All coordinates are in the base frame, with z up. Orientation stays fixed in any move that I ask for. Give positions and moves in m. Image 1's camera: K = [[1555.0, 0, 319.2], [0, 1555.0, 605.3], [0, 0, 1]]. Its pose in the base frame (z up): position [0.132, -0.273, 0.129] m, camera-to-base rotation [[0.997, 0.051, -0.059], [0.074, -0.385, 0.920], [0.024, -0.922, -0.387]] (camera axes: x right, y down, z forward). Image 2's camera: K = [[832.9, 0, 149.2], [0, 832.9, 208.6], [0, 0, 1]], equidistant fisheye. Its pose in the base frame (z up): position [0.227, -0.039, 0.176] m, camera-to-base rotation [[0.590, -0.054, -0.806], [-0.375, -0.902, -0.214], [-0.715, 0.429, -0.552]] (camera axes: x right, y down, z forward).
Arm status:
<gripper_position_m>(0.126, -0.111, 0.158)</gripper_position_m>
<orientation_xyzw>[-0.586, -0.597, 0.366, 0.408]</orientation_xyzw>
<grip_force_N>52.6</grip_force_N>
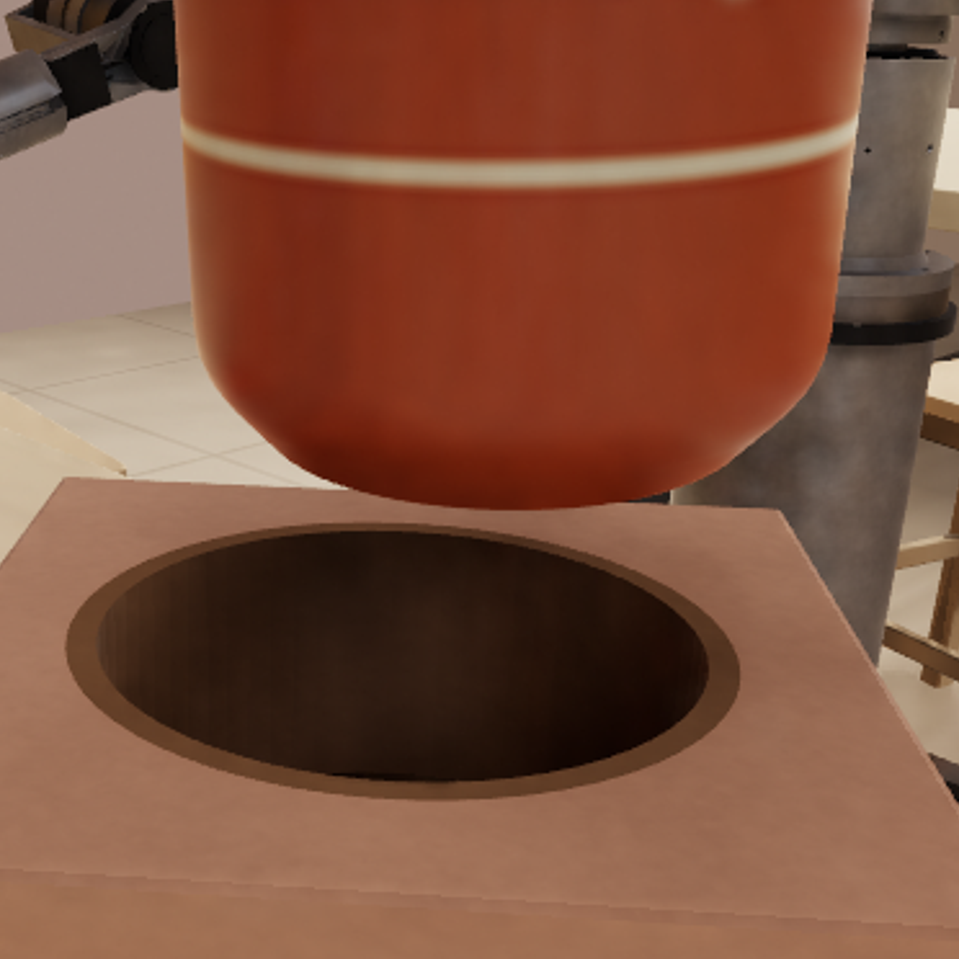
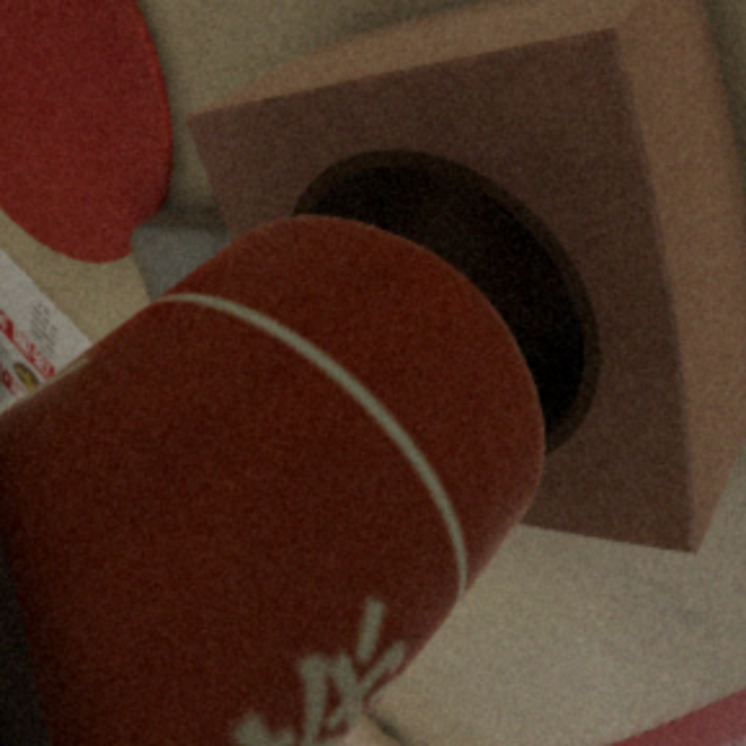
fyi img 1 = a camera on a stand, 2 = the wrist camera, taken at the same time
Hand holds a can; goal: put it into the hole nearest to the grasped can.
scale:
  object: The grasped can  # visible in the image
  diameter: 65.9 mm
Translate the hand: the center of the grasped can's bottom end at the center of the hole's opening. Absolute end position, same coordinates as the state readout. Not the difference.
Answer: (0.116, -0.118, 0.135)
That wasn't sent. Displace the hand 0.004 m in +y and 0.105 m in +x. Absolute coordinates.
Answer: (0.231, -0.107, 0.158)
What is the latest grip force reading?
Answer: 52.6 N
